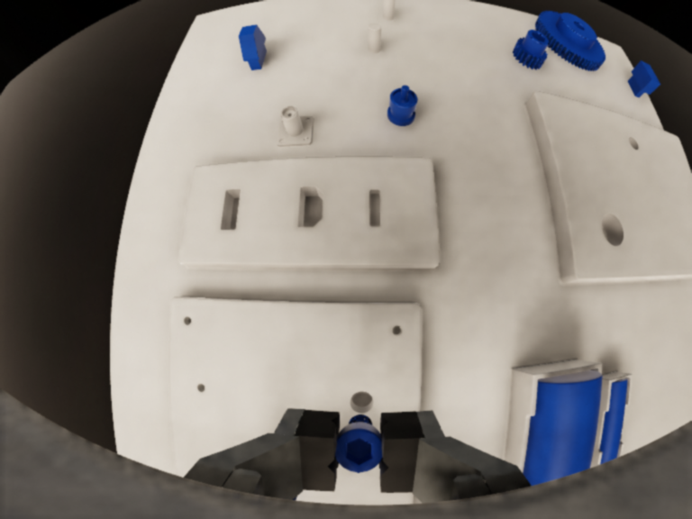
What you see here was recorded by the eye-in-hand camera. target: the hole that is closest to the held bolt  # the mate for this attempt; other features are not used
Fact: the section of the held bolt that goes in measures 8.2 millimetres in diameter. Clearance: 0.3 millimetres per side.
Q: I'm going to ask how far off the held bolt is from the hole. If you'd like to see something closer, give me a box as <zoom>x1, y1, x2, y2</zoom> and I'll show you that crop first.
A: <zoom>310, 370, 430, 490</zoom>
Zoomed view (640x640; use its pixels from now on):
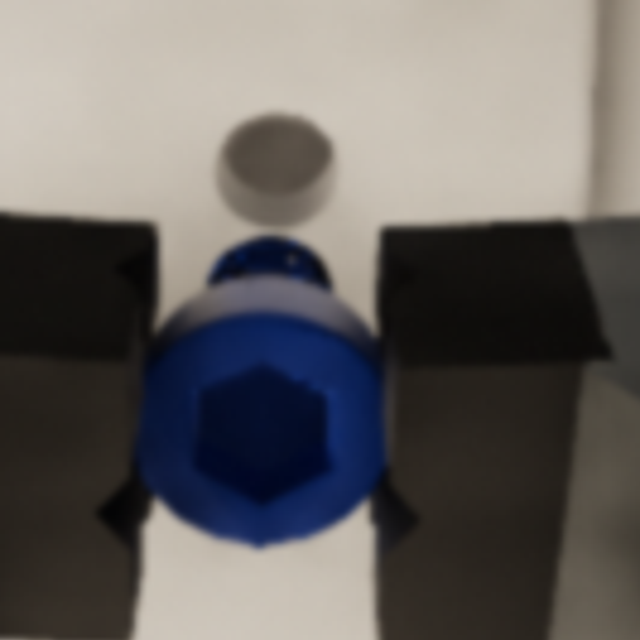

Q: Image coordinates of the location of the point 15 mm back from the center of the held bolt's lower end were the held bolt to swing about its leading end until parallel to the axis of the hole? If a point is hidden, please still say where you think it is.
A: (266, 376)

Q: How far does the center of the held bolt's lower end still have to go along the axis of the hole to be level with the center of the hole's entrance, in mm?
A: Hard to tell from nearly end-on: roughly 12 to 25 mm. A side view would help.

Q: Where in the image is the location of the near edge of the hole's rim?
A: (278, 113)

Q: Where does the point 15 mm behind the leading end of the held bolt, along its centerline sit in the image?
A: (265, 359)

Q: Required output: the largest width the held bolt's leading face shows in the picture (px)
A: 130

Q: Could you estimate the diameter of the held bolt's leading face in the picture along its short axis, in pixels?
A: 118

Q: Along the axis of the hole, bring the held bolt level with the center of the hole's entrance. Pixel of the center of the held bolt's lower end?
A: (271, 221)

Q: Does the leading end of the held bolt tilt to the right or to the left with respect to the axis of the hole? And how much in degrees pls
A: 0°

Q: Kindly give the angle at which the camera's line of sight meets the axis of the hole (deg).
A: 15

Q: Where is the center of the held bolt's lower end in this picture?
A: (269, 293)

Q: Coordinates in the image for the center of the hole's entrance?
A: (277, 171)

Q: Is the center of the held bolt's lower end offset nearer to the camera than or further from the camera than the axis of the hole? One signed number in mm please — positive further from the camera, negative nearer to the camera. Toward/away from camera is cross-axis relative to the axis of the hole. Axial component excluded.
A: 4.0

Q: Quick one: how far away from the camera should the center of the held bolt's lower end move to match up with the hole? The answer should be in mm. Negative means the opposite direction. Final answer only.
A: -4.0

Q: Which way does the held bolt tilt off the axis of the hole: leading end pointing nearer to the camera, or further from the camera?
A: further
